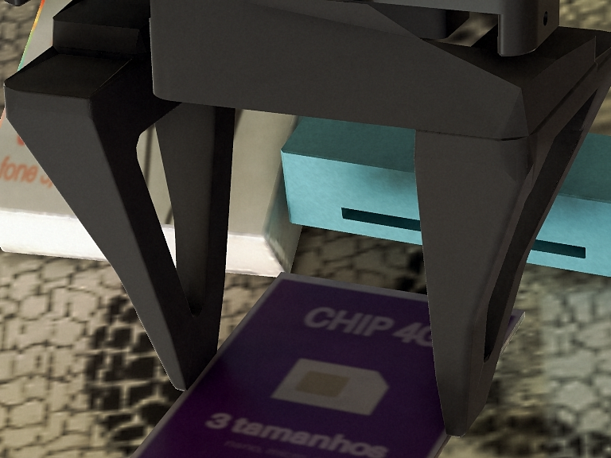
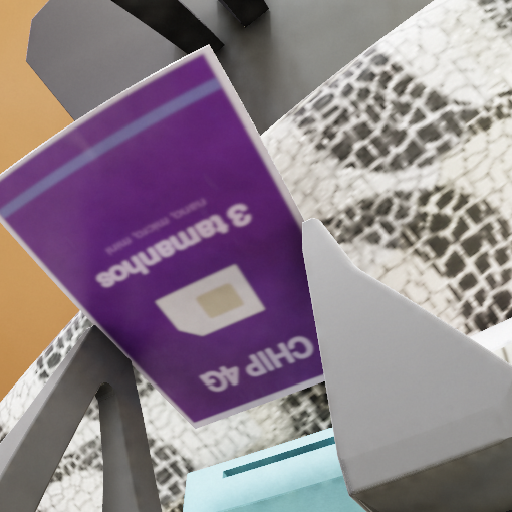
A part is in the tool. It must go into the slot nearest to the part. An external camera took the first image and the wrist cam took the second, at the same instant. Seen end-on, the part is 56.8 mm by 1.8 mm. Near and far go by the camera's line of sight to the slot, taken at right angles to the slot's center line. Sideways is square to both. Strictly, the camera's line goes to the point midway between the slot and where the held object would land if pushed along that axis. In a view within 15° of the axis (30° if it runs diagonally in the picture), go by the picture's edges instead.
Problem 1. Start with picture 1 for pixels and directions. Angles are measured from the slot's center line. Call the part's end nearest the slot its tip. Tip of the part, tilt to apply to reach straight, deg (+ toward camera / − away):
6°
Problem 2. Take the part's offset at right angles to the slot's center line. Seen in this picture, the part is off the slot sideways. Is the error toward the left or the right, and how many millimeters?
Toward the left, 4.6 mm
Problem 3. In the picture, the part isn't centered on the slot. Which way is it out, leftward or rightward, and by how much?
Leftward, 4.6 mm
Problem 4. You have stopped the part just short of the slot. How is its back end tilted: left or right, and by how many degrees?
Left, 3°
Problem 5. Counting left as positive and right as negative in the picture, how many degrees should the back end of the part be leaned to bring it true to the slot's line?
-3°
